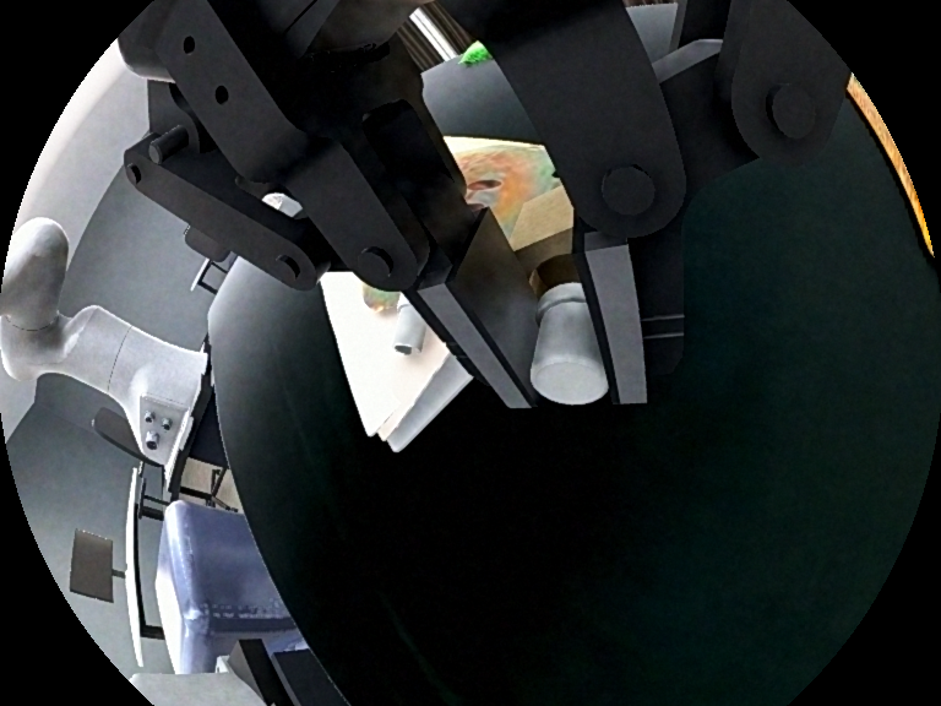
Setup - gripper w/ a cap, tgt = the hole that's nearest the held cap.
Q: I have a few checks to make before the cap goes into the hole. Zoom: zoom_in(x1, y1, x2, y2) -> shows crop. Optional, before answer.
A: zoom_in(470, 210, 660, 400)
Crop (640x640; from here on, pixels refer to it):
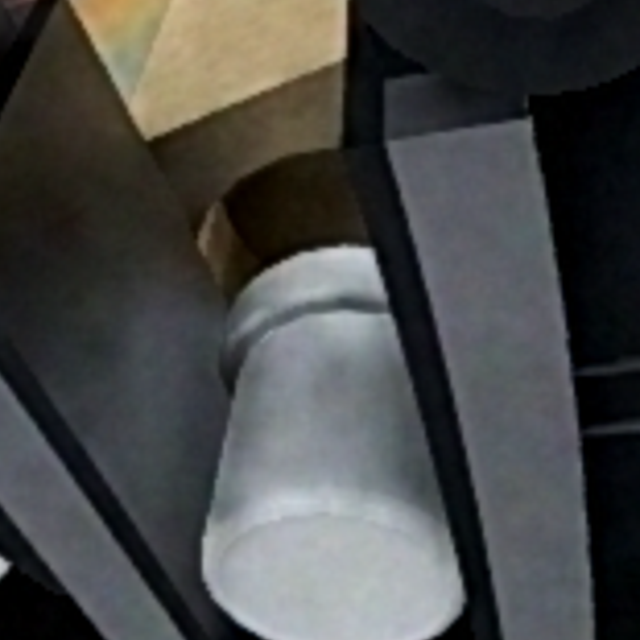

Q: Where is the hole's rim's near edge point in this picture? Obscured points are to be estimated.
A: (367, 147)

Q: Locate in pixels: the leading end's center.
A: (359, 354)

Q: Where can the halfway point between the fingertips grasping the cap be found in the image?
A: (350, 470)

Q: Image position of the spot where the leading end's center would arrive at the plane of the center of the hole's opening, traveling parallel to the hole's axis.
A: (363, 317)

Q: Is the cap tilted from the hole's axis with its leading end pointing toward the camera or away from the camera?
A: Away

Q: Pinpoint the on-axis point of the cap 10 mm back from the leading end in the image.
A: (348, 467)

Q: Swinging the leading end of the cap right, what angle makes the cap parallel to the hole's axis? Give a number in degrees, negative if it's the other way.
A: 1

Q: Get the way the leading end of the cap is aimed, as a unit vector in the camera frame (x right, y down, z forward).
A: [0.28, -0.76, 0.59]

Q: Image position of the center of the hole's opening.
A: (355, 285)

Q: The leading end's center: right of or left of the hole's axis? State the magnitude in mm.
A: 0.8 mm right

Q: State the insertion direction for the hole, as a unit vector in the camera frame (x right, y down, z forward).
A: [0.29, -0.77, 0.56]

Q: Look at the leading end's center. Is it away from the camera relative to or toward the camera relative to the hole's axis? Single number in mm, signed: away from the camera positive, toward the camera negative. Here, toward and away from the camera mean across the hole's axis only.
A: 2.8
